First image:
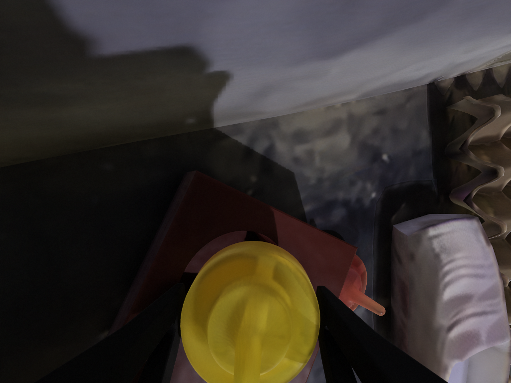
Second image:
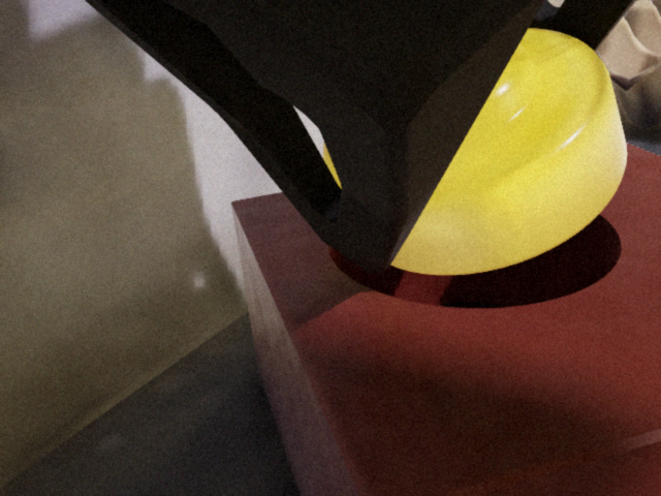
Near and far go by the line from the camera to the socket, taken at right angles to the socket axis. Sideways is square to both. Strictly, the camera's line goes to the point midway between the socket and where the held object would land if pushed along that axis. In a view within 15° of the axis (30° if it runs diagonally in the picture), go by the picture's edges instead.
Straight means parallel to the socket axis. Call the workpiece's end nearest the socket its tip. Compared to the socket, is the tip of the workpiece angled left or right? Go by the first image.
Right.

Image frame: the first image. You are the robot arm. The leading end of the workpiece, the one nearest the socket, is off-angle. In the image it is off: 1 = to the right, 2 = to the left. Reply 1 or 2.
1

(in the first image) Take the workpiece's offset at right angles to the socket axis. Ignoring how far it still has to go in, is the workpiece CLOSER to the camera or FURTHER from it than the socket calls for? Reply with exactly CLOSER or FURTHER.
FURTHER

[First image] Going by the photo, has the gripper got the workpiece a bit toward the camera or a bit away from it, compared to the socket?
A bit away from the camera, 2 mm.

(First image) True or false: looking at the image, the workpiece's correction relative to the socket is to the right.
False

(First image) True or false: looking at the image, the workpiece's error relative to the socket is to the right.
True

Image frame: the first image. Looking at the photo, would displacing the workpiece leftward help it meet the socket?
Yes

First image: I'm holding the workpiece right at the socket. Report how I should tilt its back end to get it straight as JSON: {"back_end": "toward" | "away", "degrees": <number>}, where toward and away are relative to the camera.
{"back_end": "away", "degrees": 14}

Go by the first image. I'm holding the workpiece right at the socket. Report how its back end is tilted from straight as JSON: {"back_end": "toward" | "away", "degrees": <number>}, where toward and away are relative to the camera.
{"back_end": "toward", "degrees": 14}

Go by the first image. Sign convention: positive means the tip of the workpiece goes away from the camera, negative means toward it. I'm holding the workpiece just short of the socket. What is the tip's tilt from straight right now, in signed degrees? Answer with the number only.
14
